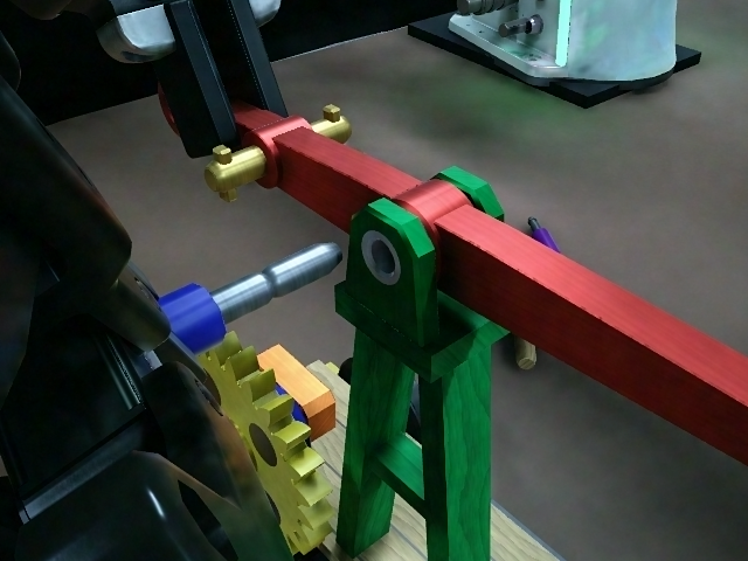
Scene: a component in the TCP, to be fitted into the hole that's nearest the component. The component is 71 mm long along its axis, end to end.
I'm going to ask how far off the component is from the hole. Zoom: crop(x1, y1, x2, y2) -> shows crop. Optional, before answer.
crop(190, 120, 460, 390)
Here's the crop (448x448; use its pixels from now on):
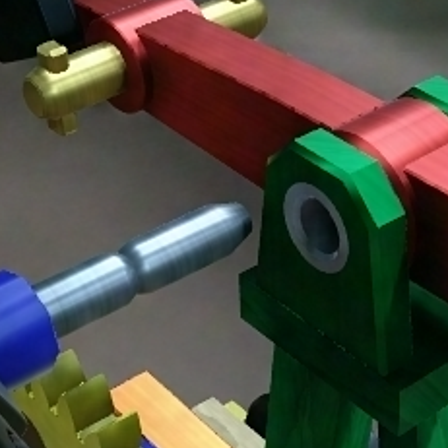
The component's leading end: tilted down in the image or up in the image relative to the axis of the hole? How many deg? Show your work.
Leading end at [241, 218]
30 mm back along its center line: [40, 314]
If it were straight, that would be at [40, 316]
The difference has a component of 1.6 px up in the image
At about 8.64 px/mm, that's 1.6 / 8.64 = 0.2 mm
Its back end leans asin(0.2 / 30) = 0° that way
=> 0°
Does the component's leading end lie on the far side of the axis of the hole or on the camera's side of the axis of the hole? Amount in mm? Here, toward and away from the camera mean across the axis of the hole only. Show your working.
Leading end at [241, 218], hole at [316, 227]
Gap along the axis ≈ 3.0 mm
Pushed straight in, it lands at [259, 210]
Its miss has a component of 43.1 px away from the camera
Scale that way ≈ 4.2 px/mm
Offset = 43.1 / 4.2 = 10.3 mm
=> 10.3 mm to the far side
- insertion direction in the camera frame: [0.75, -0.40, 0.53]
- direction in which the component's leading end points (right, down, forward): [0.75, -0.39, 0.54]
